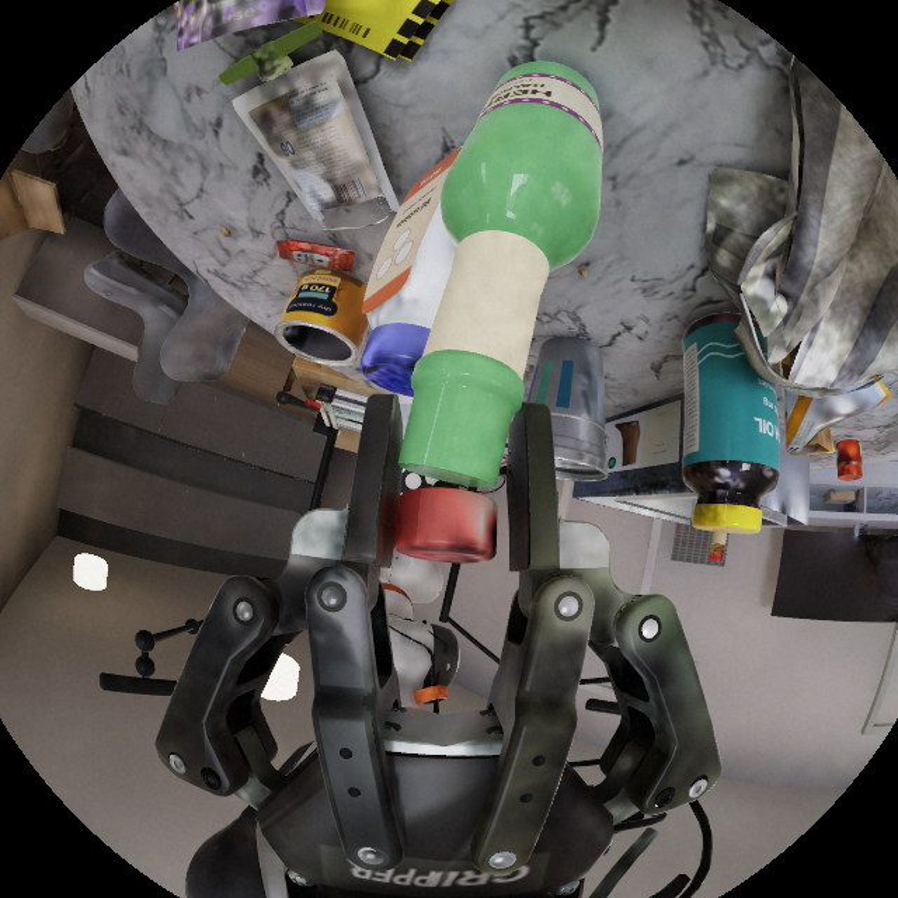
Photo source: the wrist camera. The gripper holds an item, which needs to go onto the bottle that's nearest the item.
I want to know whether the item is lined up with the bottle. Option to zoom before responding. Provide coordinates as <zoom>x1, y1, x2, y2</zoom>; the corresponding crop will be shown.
<zoom>360, 410, 530, 580</zoom>
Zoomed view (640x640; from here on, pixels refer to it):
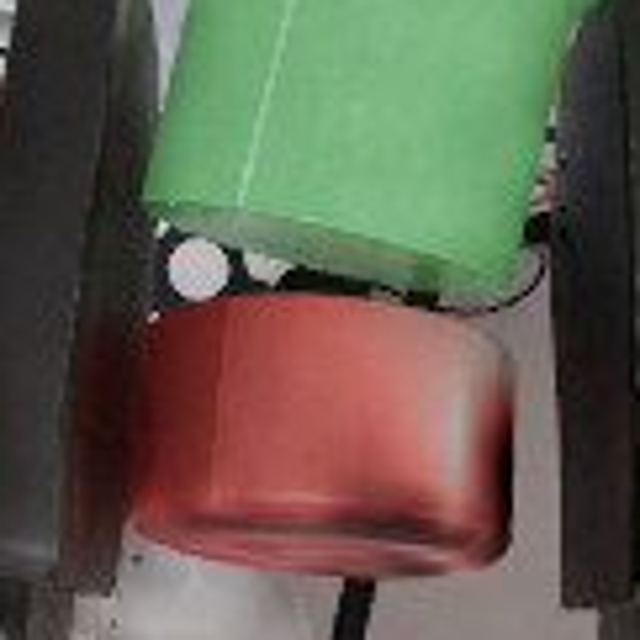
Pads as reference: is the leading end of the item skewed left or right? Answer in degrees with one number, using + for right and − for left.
+2
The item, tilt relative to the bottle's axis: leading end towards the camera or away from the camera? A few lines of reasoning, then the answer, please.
If it were straight, the item would be seen about 88° from end-on
It's seen about 73° from end-on
Its rear end leans 88 - 73 = 15° towards the camera, so its leading end points away from the camera
So: away
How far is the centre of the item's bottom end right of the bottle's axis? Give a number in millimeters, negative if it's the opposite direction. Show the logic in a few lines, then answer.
Leading end at [329, 357], bottle at [323, 254]
Gap along the axis ≈ 5.0 mm
Pushed straight on, it lands at [346, 282]
Its miss has a component of 28.5 px right
Scale that way ≈ 16.41 px/mm
Offset = 28.5 / 16.41 = 1.7 mm
So: +1.7
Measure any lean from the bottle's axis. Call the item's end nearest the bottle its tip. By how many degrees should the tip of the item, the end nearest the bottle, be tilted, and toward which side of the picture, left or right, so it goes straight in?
7° to the right
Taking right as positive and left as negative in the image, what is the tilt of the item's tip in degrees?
-7°
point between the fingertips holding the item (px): [368, 23]
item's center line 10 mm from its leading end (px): [316, 506]
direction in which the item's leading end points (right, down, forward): [0.08, -0.89, 0.44]
